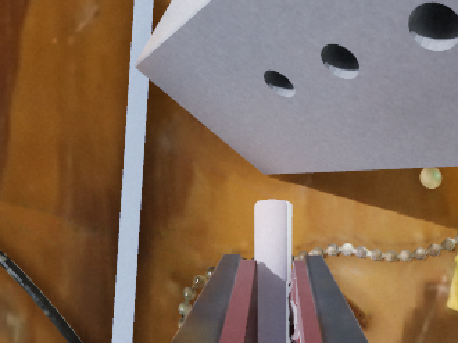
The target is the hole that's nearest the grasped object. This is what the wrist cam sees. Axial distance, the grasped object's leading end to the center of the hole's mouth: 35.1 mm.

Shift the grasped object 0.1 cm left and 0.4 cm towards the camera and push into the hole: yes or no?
No. That move goes the wrong way. Swing the grasped object's back end 28° left and 5° towards the camera, pivoting on its leading end. Move the grasped object 0.1 cm left and 0.4 cm away from the camera. Then guide it straight in.
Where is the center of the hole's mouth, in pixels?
(340, 62)
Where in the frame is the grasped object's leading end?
(273, 202)
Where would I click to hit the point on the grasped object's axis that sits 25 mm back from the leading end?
(272, 329)
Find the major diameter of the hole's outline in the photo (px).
44 px
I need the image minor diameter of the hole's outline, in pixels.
28 px
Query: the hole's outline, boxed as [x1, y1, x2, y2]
[320, 44, 359, 78]
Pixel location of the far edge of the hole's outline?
(333, 74)
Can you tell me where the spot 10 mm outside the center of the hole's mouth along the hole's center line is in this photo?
(319, 101)
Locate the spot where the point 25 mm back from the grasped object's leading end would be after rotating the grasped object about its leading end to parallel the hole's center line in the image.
(213, 316)
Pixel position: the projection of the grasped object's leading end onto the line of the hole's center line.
(264, 204)
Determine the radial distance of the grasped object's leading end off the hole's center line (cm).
0.5 cm
